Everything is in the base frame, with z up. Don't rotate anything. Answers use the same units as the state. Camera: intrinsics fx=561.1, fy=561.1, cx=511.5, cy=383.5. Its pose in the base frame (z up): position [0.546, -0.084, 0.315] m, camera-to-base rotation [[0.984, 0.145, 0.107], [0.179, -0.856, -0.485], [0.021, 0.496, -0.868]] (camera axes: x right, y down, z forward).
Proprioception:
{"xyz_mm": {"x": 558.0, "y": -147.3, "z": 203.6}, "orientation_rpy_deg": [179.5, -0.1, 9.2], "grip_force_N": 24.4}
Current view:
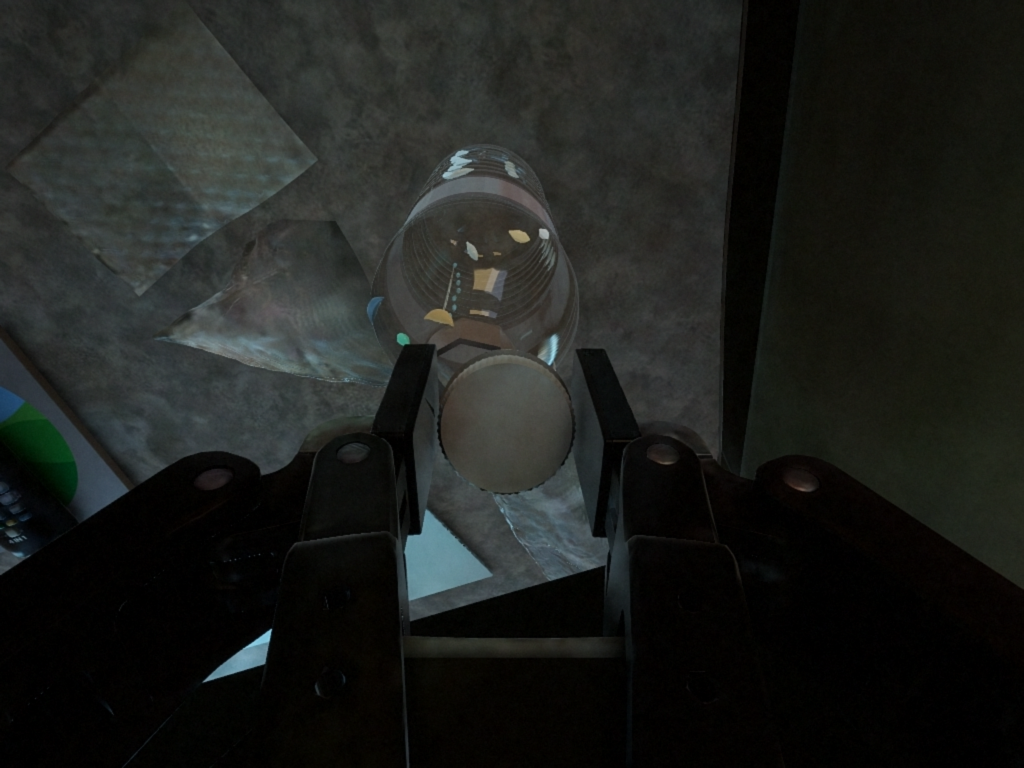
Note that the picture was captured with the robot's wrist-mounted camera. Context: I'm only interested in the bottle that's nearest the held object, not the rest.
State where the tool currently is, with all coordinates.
{"x": 558.0, "y": -147.3, "z": 203.6}

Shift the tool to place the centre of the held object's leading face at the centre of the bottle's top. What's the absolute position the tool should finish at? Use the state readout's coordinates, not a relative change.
{"x": 548.8, "y": -145.0, "z": 195.7}
